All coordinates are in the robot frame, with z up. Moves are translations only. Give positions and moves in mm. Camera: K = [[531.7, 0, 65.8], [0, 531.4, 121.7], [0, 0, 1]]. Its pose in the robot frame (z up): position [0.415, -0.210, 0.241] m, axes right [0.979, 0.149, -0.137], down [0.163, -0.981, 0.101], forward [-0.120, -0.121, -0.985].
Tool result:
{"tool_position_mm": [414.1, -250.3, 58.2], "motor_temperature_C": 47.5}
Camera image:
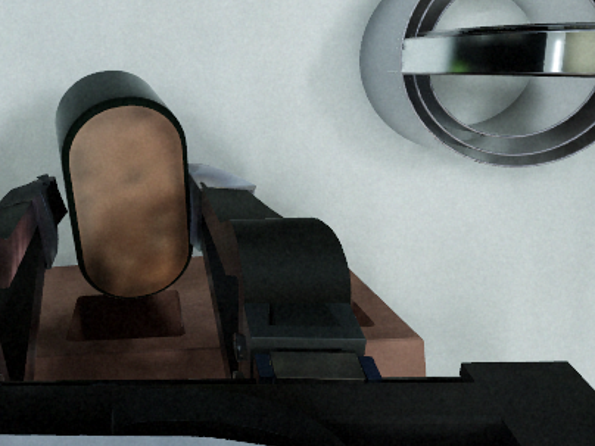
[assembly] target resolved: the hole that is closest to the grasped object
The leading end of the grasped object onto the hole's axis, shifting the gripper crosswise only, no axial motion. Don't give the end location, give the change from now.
[-3.6, -1.0, 0.2]

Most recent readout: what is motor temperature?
47.5 C

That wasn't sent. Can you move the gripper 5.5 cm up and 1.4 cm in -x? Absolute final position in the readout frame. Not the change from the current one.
[400.1, -250.3, 113.2]
